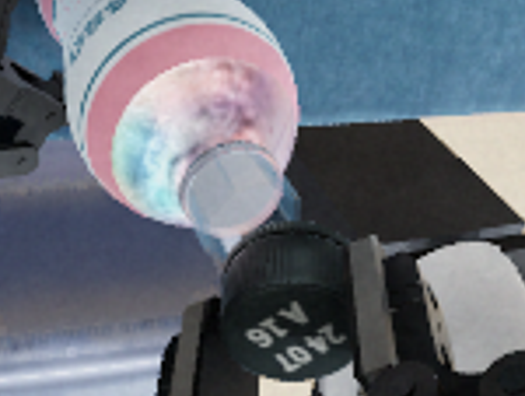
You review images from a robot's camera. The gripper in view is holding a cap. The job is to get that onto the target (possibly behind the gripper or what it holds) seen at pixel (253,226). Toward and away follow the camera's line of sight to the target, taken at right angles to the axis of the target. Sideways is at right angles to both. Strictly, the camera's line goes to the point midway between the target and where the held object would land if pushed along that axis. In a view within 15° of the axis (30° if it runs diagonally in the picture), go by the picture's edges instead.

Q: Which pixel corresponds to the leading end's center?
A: (293, 276)
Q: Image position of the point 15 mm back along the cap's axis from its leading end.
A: (293, 324)
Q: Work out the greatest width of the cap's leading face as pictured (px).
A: 142 px
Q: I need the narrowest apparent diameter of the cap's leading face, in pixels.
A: 106 px
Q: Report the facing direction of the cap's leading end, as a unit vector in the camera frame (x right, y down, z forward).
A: [0.00, -0.47, 0.88]
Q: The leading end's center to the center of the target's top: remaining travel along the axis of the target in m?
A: 0.0194 m
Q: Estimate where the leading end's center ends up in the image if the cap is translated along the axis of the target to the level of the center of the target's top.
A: (262, 225)
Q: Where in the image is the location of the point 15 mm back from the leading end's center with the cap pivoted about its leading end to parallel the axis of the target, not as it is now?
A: (321, 321)
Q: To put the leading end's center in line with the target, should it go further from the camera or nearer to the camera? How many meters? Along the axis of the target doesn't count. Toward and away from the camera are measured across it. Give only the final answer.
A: Nearer, 0.0013 m
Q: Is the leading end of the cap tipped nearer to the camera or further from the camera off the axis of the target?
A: Further
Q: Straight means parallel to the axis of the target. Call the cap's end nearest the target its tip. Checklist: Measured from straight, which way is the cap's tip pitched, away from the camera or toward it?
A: The tip is pitched 10° away from the camera.
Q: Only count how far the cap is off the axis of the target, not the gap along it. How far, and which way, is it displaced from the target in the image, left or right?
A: 2.0 mm right
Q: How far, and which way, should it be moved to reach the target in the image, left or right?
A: 2.0 mm left
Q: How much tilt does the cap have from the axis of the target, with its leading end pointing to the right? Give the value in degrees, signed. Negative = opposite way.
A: 20
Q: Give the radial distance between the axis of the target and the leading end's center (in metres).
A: 0.0024 m
